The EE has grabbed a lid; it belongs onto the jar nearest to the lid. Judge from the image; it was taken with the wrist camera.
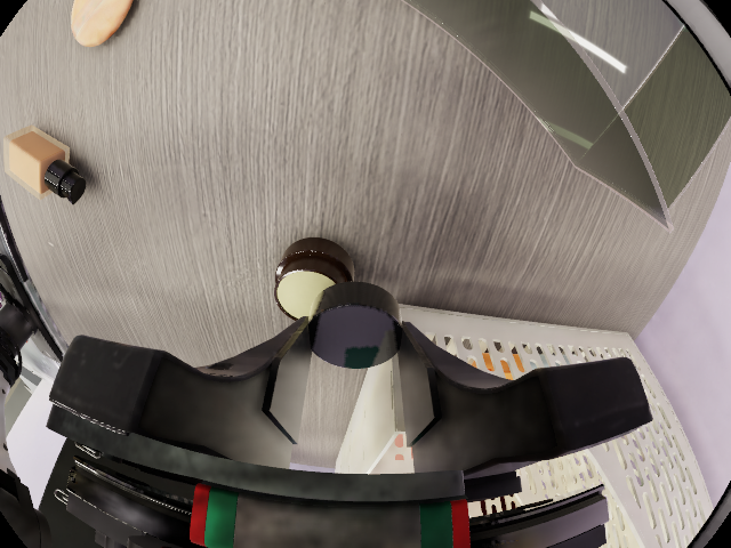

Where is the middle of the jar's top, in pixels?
(309, 299)
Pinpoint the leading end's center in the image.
(355, 316)
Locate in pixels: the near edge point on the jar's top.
(312, 269)
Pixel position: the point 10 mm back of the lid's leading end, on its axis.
(354, 331)
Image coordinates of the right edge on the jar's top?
(346, 305)
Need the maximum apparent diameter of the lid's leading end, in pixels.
90
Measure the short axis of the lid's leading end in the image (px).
65
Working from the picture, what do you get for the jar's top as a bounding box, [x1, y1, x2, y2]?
[273, 269, 346, 325]
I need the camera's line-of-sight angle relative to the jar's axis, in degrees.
42
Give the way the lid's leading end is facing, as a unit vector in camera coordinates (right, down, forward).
[0.00, -0.59, 0.81]
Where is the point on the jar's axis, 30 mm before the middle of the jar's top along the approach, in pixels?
(299, 341)
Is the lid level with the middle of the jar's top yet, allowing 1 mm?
No
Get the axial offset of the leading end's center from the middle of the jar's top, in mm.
13.5
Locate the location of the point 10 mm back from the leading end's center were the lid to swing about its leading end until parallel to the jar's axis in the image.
(354, 331)
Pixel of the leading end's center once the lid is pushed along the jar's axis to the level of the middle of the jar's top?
(356, 299)
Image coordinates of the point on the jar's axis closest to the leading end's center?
(305, 316)
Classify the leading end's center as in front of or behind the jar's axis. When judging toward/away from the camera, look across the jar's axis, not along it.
In front
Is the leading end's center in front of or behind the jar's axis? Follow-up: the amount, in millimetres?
5.7 mm in front
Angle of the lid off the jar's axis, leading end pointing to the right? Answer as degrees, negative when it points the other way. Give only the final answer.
-1
